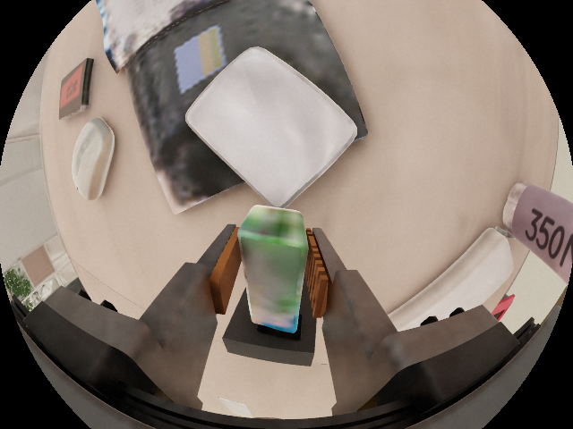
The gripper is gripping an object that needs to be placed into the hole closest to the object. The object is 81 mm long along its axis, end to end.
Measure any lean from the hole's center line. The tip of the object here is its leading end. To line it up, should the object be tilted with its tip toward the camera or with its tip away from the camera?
Tilt it 11° with its tip toward the camera.
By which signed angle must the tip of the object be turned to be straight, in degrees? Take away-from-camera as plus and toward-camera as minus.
-11°
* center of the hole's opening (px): x=280, y=324
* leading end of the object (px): x=276, y=316
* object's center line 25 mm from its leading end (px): x=275, y=296
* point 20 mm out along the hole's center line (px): x=280, y=307
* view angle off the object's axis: 27 deg
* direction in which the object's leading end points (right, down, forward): [-0.03, 0.83, 0.55]
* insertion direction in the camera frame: [-0.02, 0.92, 0.39]
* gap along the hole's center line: 10.9 mm
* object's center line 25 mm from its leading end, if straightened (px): x=275, y=291
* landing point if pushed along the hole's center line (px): x=276, y=325
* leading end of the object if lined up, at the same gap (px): x=280, y=315
